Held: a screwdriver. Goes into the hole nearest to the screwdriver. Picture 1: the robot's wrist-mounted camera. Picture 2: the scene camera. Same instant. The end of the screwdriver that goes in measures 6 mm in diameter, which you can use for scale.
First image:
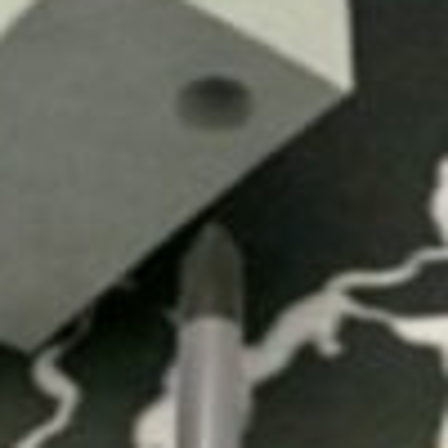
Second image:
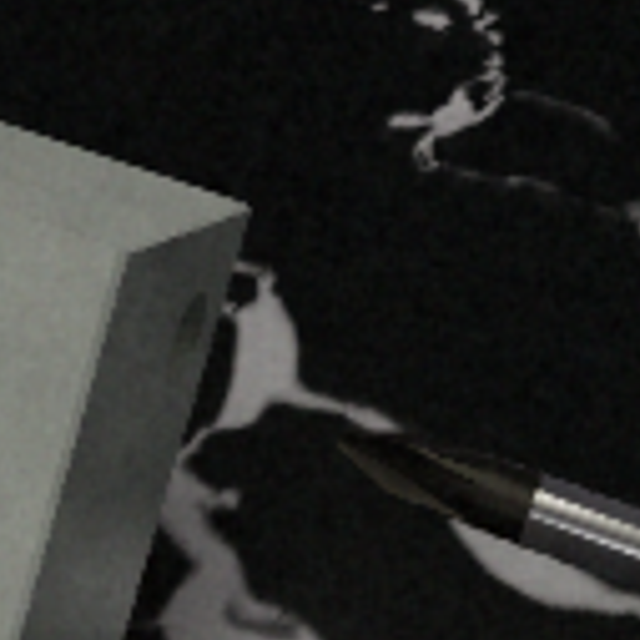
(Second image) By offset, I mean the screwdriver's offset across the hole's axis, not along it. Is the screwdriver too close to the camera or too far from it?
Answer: Too far
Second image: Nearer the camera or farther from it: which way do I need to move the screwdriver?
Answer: Nearer the camera.
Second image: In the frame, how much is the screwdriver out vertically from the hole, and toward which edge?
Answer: 3 mm, toward the bottom edge
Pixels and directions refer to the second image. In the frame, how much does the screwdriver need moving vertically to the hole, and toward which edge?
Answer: 3 mm, toward the top edge
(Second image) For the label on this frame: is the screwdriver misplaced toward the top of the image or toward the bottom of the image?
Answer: Bottom
